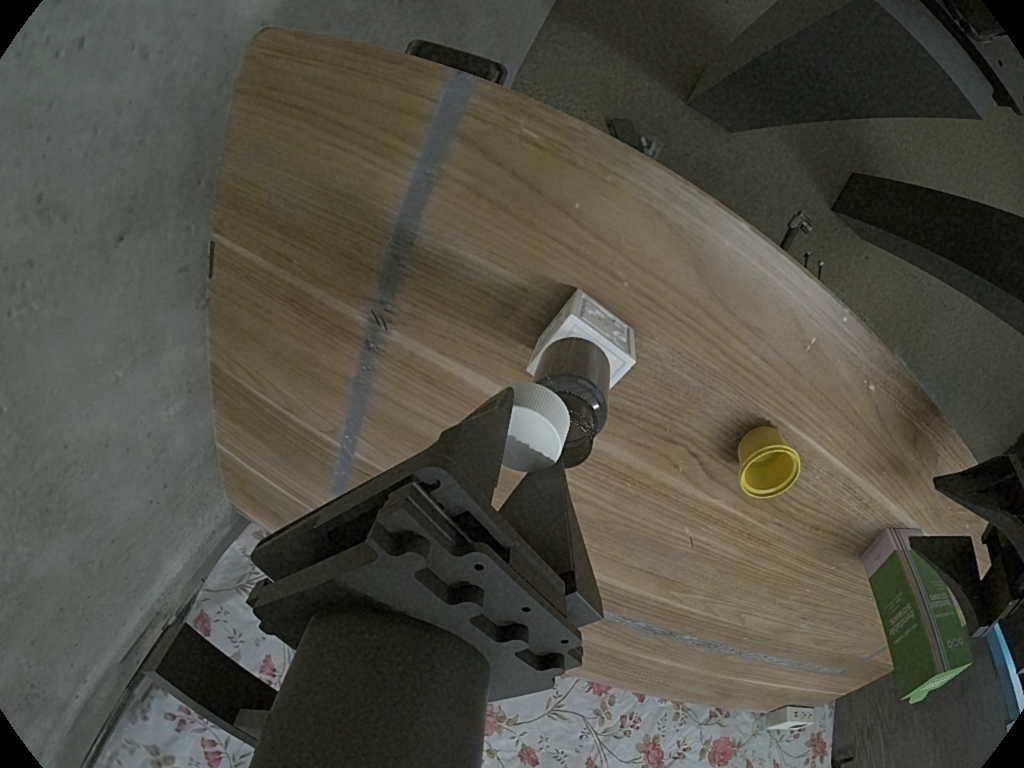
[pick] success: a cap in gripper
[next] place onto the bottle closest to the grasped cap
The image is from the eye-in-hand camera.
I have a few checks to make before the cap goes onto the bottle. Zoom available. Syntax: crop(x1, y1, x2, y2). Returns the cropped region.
crop(430, 340, 620, 530)
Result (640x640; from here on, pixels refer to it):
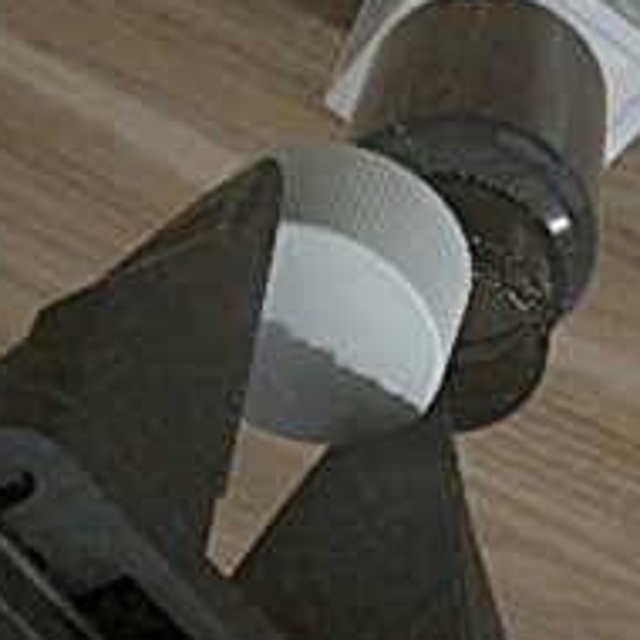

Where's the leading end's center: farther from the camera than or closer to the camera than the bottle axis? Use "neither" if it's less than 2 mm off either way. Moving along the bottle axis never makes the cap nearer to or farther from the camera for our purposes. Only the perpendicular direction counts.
Closer

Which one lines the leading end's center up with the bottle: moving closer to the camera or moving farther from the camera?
Farther

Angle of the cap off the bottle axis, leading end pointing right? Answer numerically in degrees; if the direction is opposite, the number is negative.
4

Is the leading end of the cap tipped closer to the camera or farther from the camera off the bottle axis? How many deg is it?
Closer, 3°

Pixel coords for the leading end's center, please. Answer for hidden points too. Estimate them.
[337, 256]

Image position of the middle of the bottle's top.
[432, 353]

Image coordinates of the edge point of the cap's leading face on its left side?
[209, 215]

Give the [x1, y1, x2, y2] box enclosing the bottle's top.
[321, 259, 545, 437]

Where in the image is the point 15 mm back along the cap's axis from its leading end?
[306, 325]

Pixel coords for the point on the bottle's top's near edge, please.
[459, 263]

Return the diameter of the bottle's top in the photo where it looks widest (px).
228 px

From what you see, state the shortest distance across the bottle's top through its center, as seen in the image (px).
175 px

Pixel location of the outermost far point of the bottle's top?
[407, 433]

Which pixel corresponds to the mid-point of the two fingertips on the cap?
[325, 301]

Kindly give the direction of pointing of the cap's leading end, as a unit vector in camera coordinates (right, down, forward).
[0.30, -0.53, 0.79]

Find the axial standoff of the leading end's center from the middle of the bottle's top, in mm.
4.2 mm

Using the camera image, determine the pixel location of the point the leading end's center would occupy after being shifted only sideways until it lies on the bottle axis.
[428, 371]

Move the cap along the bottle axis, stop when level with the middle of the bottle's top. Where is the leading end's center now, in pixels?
[343, 239]
